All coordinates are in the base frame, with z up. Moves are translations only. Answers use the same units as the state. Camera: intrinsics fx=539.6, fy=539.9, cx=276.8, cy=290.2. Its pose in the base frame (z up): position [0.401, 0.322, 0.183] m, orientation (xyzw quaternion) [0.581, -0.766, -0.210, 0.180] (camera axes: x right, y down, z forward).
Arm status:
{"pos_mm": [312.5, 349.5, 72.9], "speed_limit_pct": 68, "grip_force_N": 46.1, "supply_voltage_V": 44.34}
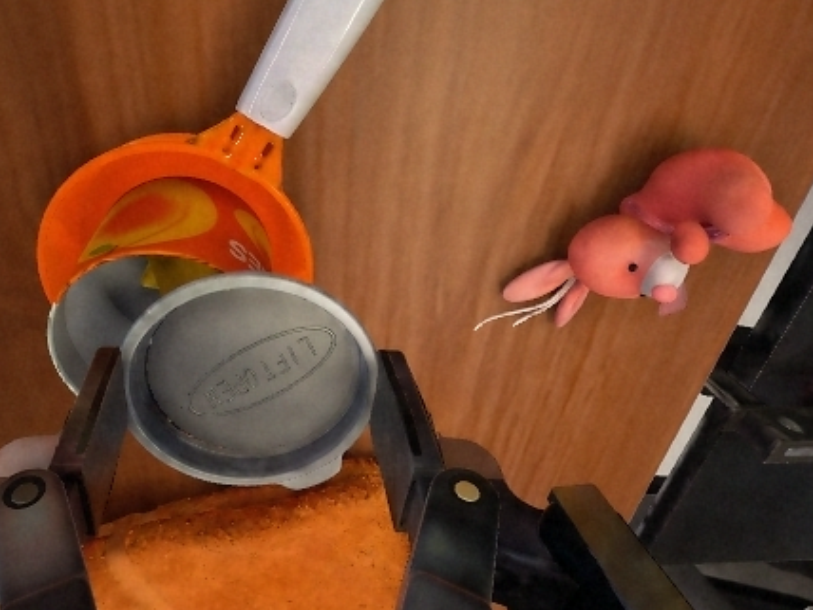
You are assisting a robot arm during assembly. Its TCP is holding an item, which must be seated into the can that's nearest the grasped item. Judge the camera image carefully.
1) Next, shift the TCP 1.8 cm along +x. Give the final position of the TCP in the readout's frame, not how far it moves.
[330.5, 349.5, 72.9]
